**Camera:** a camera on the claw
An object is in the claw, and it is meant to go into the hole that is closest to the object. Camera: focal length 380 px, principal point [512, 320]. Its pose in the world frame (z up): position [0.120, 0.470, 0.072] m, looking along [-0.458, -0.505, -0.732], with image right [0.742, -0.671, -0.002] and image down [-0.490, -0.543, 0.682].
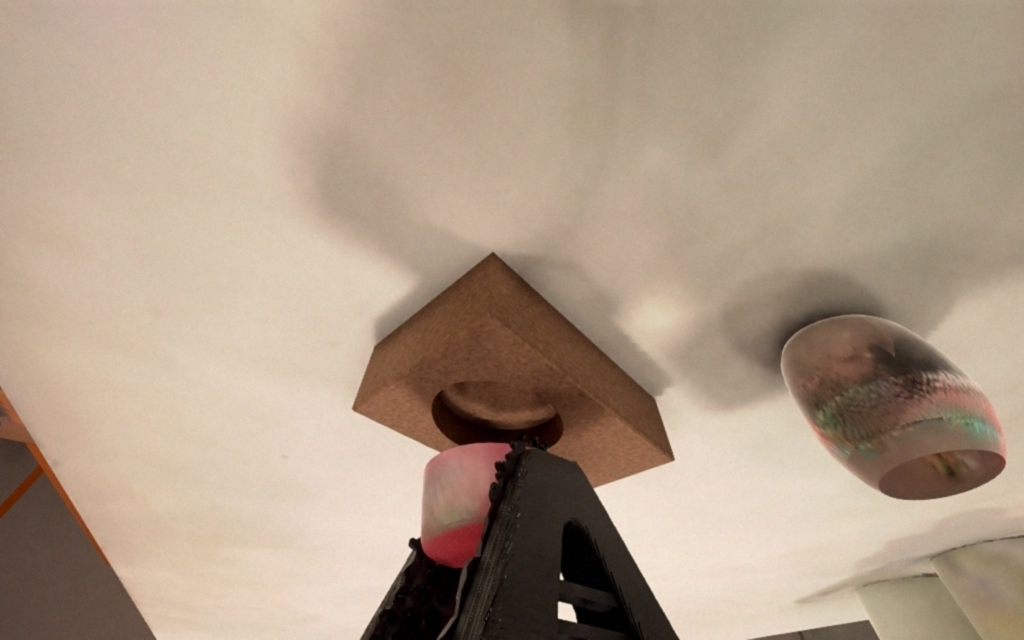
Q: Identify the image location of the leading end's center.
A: [495, 478]
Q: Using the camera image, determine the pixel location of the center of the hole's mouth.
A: [497, 423]
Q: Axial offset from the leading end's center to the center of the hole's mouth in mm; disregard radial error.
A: 13.5 mm
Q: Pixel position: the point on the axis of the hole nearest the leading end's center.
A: [495, 477]
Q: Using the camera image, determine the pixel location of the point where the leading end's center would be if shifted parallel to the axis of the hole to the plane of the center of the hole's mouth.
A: [496, 424]
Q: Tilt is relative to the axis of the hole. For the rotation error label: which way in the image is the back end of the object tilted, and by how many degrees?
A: Right, 8°
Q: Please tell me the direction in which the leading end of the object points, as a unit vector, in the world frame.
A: [-0.09, 0.10, -0.99]
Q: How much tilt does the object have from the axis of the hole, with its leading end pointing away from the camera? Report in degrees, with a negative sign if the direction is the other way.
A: 0
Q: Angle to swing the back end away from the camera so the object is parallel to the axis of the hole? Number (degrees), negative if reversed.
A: 0
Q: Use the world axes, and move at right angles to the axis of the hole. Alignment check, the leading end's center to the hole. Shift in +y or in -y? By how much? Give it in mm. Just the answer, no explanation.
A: +y, 0.3 mm
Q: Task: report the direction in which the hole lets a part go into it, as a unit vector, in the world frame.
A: [0.00, 0.00, -1.00]
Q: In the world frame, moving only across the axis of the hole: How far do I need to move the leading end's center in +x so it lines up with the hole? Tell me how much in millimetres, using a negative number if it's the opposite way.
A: +0.3
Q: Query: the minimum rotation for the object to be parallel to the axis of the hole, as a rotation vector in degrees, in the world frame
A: [-6, -5, 0]
